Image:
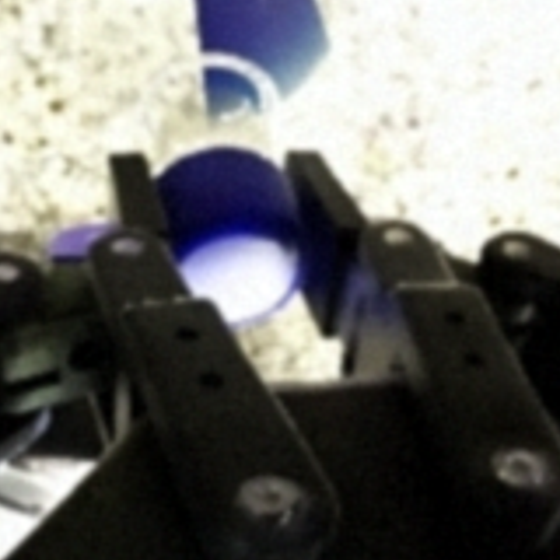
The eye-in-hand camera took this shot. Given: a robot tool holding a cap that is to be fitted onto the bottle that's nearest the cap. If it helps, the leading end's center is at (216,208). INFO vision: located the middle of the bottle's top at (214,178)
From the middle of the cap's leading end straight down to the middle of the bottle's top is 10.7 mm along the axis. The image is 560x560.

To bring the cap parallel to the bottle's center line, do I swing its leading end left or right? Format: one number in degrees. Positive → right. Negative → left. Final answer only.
5
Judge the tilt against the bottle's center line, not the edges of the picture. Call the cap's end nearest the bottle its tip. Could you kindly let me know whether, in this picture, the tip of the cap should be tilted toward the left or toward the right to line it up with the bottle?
The tip should be tilted toward the right.
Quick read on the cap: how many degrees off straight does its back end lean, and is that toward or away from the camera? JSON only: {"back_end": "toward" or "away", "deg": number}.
{"back_end": "toward", "deg": 4}
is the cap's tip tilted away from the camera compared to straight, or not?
yes
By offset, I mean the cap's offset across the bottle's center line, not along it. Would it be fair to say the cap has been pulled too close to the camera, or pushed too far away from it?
pulled
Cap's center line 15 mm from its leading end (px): (229,261)
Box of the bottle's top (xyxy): [152, 131, 276, 221]
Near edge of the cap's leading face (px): (210,146)
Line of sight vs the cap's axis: 41°
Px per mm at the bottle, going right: 4.9
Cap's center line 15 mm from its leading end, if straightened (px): (222,266)
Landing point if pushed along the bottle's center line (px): (213,170)
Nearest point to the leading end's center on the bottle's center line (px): (218,216)
